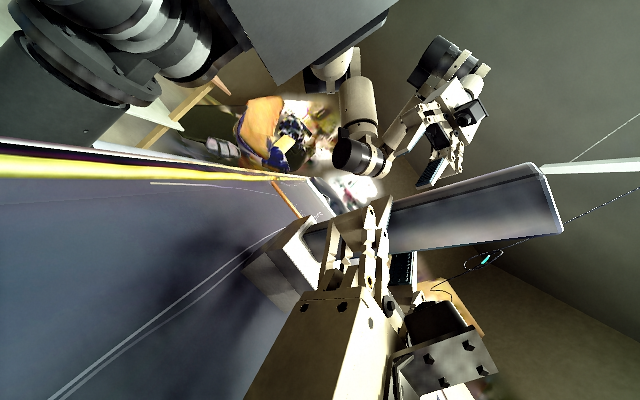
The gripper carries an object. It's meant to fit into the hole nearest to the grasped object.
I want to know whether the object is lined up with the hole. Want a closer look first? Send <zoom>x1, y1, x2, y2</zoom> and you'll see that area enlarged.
<zoom>270, 140, 440, 310</zoom>
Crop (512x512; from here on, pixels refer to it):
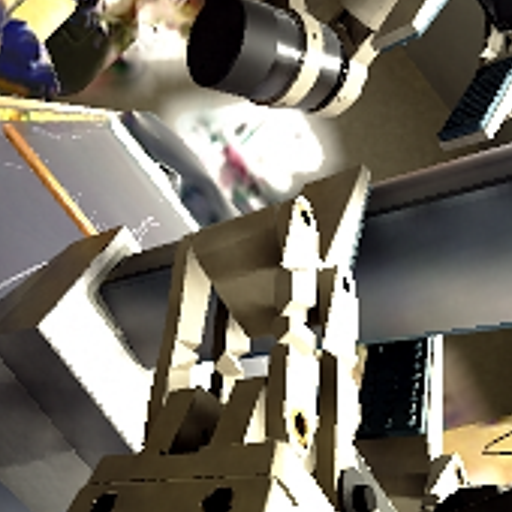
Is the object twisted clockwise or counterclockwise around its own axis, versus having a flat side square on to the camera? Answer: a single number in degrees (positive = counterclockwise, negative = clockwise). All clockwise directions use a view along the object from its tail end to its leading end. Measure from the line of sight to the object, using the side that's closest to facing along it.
26
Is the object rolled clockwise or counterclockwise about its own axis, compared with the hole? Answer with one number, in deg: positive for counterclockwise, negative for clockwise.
-7
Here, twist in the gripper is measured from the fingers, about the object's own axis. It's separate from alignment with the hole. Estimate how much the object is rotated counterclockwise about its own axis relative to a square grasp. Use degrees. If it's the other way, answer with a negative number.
-7
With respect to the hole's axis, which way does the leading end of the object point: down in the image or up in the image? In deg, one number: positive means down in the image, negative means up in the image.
0
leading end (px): (136, 311)
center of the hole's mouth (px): (137, 311)
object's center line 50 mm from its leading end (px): (232, 291)
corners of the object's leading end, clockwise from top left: (93, 288), (130, 254), (174, 331), (141, 371)
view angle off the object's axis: 46°
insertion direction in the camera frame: [-0.71, 0.28, 0.65]
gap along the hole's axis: 2 mm
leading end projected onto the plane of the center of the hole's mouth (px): (133, 311)
